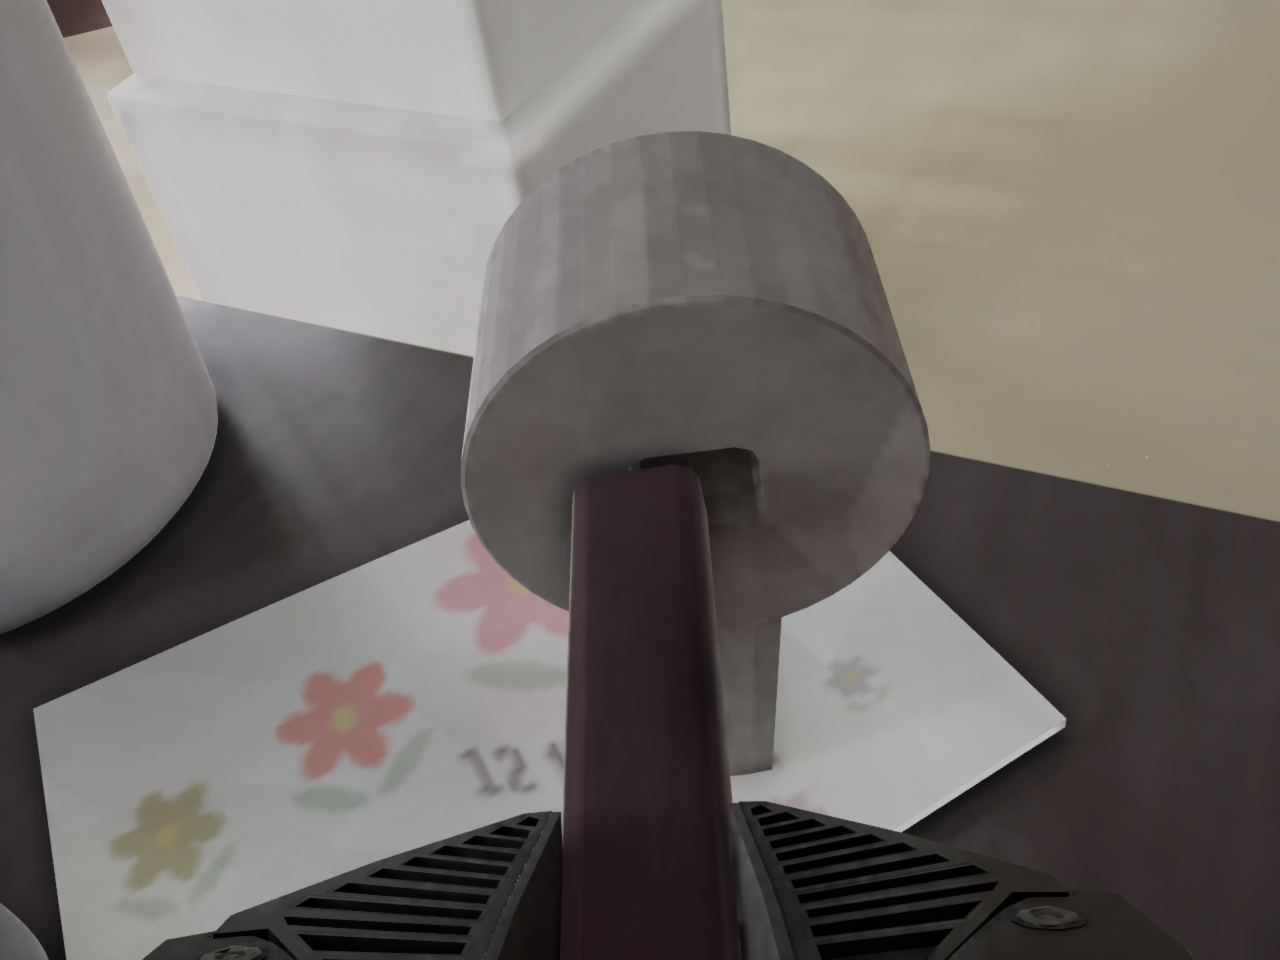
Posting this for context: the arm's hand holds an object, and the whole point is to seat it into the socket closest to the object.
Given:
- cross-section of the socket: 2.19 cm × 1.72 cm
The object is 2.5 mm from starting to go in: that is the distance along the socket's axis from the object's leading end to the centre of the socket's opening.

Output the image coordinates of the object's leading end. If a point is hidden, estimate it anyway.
[640, 505]
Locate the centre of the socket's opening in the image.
[695, 490]
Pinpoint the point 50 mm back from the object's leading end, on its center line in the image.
[648, 774]
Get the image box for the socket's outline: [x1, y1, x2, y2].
[625, 447, 763, 531]
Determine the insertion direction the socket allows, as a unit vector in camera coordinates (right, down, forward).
[-0.03, -0.70, 0.72]
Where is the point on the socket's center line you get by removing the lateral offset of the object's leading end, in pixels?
[696, 501]
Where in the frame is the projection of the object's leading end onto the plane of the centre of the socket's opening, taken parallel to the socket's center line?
[640, 494]
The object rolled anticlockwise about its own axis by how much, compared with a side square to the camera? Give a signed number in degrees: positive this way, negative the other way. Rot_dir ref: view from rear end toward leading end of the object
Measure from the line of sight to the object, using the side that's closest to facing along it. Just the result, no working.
+10
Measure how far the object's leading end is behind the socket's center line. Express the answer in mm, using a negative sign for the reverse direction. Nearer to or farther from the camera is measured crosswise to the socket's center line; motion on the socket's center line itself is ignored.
+0.1
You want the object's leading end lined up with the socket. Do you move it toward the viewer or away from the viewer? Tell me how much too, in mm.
toward, 0.1 mm
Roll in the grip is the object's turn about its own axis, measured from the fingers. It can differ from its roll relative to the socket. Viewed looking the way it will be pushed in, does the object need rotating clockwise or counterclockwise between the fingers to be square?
clockwise
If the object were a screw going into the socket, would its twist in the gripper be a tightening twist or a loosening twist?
It would be a loosening twist of 8 degrees.
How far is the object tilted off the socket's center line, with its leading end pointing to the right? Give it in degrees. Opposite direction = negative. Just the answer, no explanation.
+1
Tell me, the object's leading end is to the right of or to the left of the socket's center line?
left
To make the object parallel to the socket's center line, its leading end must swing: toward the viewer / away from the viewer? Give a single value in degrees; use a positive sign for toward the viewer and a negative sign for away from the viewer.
+1
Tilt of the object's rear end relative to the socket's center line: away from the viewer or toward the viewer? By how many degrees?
toward, 1 degree
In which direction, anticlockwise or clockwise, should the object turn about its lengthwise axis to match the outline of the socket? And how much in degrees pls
clockwise, 3 degrees
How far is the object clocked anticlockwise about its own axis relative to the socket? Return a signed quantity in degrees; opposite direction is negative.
+3
